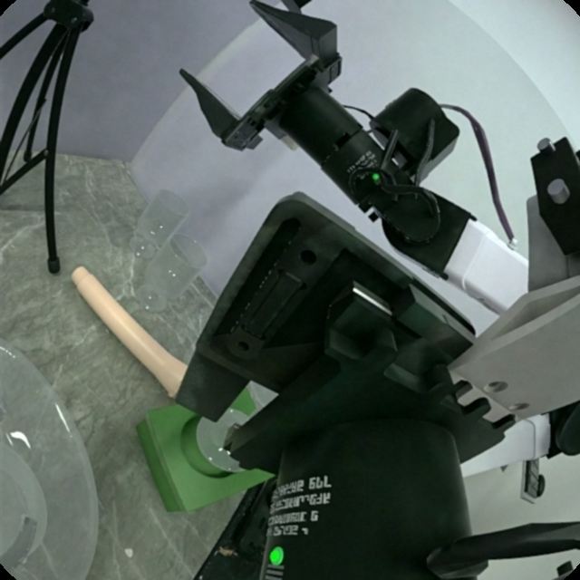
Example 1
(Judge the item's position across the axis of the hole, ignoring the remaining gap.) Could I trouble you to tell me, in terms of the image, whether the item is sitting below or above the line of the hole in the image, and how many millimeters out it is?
Above, 5.0 mm
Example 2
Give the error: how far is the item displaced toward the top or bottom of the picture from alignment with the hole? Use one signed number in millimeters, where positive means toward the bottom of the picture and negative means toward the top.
-5.0 mm
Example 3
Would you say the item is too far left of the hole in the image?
No
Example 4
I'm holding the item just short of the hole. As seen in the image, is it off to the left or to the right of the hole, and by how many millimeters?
To the right, 11.6 mm
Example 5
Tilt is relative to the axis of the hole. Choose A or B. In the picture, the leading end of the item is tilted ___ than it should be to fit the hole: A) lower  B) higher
A
